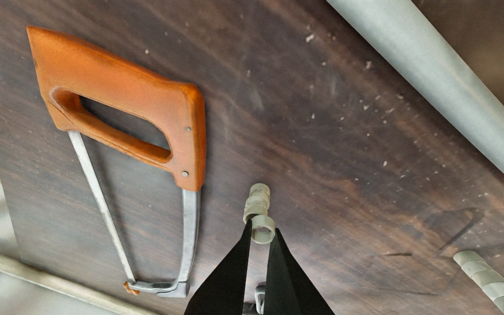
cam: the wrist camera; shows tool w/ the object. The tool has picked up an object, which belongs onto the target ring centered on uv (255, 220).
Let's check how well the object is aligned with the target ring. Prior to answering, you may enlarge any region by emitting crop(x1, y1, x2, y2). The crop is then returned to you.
crop(200, 170, 300, 270)
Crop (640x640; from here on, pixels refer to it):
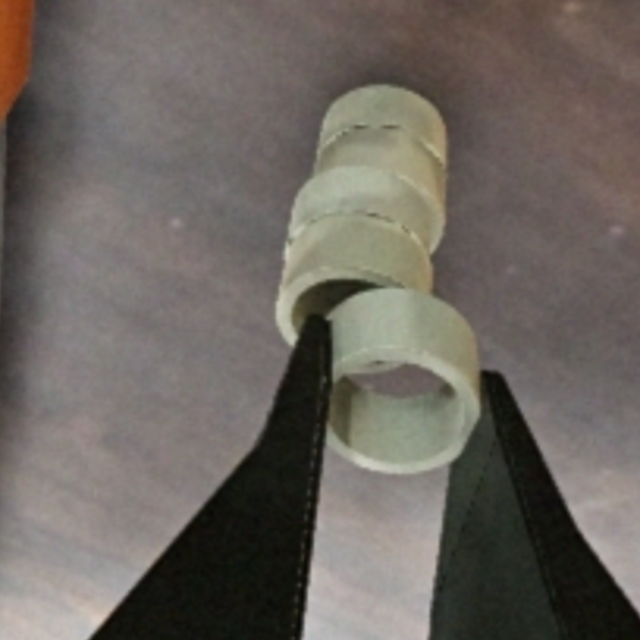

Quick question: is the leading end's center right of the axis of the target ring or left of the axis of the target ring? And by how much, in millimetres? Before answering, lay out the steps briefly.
Leading end at (397, 349), target ring at (352, 323)
Gap along the axis ≈ 3.4 mm
Pushed straight on, it lands at (398, 328)
Its miss has a component of 46.3 px right
Scale that way ≈ 7.36 px/mm
Offset = 46.3 / 7.36 = 6.3 mm
Final answer: 6.3 mm right

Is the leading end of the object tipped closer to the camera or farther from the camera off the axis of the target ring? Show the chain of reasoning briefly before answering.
If it were straight, the object would be seen about 51° from end-on
It's seen about 45° from end-on
Its back end leans 51 - 45 = 6° closer to the camera, so its leading end points farther from the camera
Final answer: farther

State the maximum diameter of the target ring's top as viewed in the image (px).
155

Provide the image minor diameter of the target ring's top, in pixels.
107

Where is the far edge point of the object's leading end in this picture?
(391, 408)

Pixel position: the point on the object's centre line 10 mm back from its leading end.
(394, 411)

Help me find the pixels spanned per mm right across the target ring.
7.3

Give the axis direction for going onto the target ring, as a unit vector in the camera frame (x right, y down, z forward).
[0.11, -0.47, 0.88]

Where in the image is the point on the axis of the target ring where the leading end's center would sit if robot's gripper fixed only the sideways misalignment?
(350, 343)
